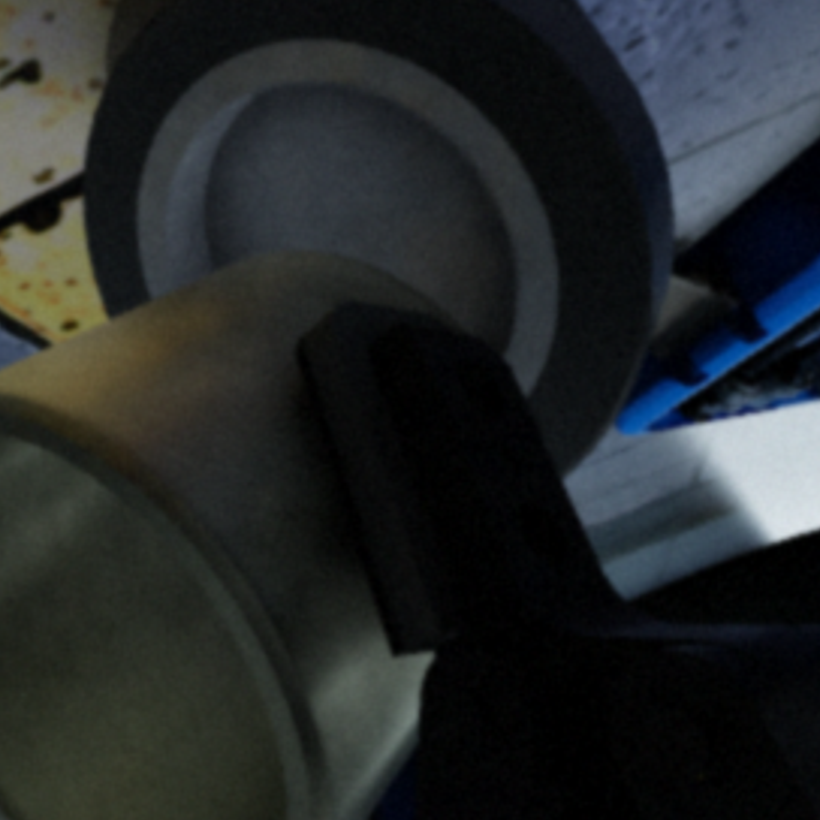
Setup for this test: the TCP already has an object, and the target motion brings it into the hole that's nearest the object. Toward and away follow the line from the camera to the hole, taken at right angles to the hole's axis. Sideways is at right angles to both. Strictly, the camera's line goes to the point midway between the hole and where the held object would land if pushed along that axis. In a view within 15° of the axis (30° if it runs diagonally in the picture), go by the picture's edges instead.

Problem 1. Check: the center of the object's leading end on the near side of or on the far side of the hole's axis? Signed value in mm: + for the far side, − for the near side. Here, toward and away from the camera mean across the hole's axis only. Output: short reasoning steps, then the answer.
Leading end at [330, 456], hole at [325, 273]
Gap along the axis ≈ 28.7 mm
Pushed straight in, it lands at [395, 377]
Its miss has a component of 25.9 px to the far side
Scale that way ≈ 4.54 px/mm
Offset = 25.9 / 4.54 = 5.7 mm
=> 5.7

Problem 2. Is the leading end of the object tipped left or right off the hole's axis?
Right

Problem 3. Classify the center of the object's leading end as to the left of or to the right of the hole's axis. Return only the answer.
Right

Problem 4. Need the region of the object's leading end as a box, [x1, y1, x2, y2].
[163, 248, 543, 648]

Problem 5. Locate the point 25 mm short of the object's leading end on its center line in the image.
[240, 531]

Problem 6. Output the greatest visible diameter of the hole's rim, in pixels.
386

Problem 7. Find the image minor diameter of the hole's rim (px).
324

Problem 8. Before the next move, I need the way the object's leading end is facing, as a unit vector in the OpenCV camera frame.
[0.57, -0.31, 0.76]

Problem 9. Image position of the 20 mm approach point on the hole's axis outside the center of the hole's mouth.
[274, 316]
